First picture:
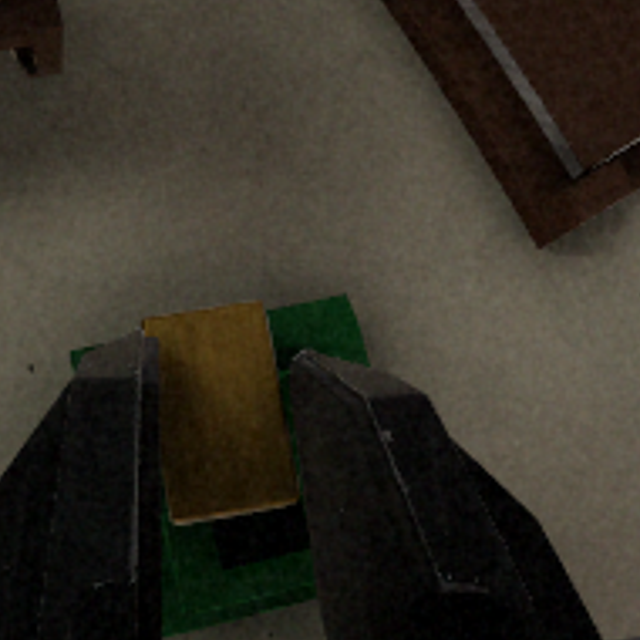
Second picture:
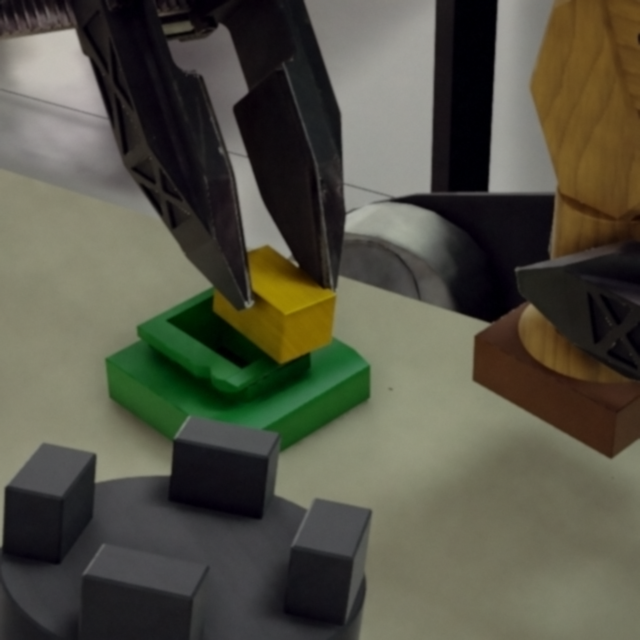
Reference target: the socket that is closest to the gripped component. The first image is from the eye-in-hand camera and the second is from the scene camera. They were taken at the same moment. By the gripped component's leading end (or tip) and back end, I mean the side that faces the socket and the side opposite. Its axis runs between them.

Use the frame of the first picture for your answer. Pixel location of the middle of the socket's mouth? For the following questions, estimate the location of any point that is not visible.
(263, 473)
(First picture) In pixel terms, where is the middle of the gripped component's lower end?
(213, 424)
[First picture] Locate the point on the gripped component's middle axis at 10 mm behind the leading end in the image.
(217, 412)
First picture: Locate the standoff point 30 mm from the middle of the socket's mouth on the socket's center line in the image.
(322, 461)
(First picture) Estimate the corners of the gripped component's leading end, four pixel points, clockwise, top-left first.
(141, 342), (252, 325), (286, 506), (170, 526)
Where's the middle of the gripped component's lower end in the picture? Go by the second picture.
(271, 328)
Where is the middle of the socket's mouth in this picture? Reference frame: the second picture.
(230, 329)
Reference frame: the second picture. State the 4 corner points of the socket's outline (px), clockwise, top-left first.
(164, 320), (220, 291), (297, 337), (241, 369)
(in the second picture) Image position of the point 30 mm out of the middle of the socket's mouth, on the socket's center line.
(224, 220)
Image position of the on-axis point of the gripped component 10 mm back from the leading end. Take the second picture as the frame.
(274, 292)
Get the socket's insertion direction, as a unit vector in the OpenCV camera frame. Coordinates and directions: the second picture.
[0.01, 0.82, 0.57]
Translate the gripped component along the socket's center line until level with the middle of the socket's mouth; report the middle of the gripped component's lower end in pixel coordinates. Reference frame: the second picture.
(271, 333)
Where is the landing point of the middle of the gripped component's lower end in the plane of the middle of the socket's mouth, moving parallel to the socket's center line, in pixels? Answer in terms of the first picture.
(211, 425)
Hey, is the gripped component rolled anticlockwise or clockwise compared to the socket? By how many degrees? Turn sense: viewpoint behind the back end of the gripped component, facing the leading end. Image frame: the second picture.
4 degrees clockwise
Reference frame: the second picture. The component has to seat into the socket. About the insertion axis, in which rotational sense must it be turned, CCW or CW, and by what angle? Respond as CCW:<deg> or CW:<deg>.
CCW:4
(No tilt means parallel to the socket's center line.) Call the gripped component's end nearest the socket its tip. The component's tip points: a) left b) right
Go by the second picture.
a
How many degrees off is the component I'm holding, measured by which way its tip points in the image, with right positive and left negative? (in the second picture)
-6°
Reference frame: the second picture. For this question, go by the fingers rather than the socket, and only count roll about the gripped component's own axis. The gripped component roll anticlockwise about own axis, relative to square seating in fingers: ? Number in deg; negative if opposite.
9
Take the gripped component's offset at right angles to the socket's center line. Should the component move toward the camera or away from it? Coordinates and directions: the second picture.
away
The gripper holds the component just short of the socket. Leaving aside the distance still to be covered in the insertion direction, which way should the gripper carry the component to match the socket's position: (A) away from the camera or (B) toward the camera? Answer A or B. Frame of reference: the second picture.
A
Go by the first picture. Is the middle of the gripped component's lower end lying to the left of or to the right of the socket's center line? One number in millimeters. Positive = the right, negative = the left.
-7.3
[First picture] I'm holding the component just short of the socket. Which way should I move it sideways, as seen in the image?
Right.
